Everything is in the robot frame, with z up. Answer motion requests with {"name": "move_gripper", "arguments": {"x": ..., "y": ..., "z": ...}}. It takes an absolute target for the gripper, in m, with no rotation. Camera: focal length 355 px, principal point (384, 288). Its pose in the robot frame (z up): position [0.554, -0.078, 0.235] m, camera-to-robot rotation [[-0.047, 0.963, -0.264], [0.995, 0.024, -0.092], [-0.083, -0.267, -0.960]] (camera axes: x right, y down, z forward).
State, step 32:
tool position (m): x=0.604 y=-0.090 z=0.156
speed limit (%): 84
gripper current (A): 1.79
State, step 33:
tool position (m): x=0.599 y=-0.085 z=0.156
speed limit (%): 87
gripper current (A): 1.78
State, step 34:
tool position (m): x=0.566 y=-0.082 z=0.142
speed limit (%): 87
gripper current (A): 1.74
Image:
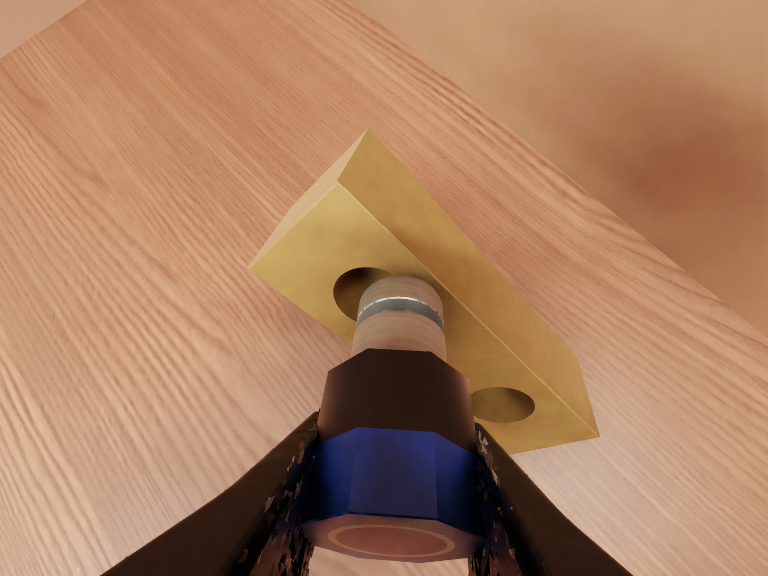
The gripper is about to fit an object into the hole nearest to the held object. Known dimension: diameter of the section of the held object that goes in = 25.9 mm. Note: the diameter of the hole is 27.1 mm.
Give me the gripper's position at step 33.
x=0.599 y=-0.085 z=0.156
